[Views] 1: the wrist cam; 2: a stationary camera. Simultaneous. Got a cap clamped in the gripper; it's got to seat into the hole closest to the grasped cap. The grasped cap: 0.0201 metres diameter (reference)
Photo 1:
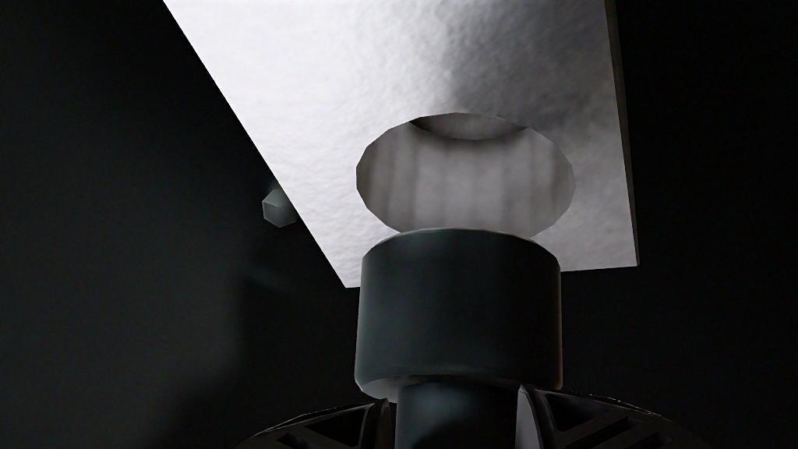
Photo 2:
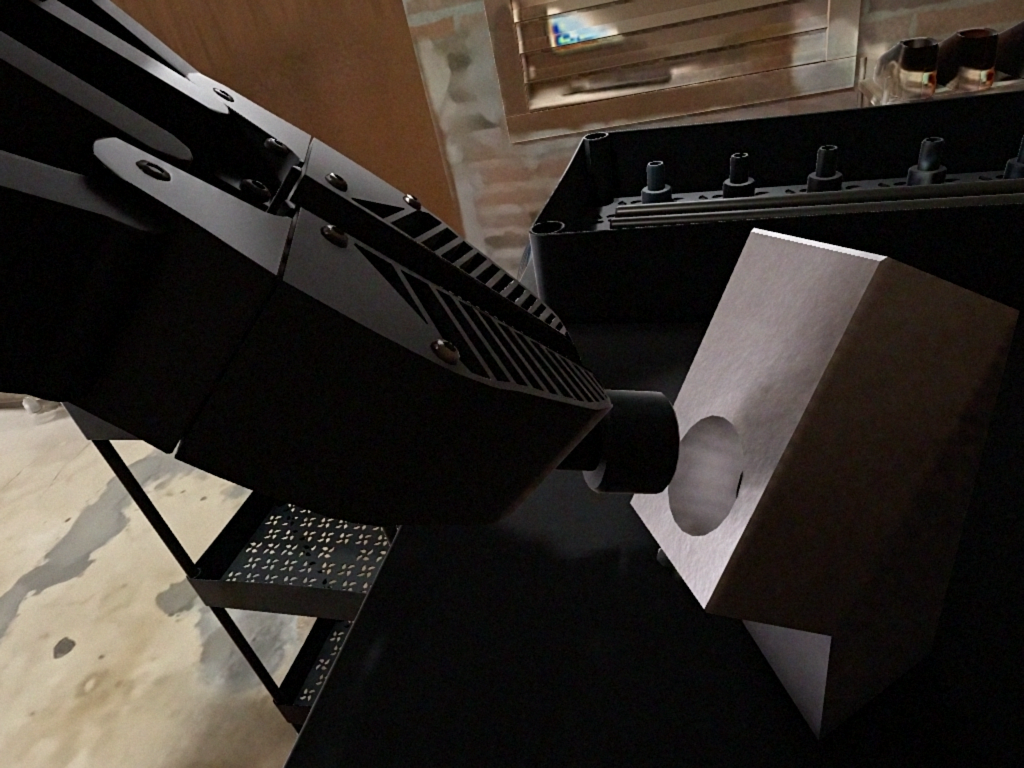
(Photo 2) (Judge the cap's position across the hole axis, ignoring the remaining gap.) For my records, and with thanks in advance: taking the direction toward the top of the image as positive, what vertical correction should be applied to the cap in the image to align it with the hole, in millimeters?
-4 mm
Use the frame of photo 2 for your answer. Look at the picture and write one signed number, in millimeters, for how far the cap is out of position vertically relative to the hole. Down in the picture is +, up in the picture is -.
-4 mm
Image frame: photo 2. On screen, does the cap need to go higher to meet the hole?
No
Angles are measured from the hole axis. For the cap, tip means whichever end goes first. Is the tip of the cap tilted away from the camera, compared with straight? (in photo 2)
No
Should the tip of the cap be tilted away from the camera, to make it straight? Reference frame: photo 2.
Yes
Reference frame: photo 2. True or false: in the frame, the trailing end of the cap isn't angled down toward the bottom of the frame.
False
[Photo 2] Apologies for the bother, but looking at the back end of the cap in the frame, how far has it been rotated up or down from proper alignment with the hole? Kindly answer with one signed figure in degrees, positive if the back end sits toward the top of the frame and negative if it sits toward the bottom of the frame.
-13°
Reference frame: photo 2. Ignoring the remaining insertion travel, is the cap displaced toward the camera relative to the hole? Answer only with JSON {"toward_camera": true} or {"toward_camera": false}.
{"toward_camera": true}
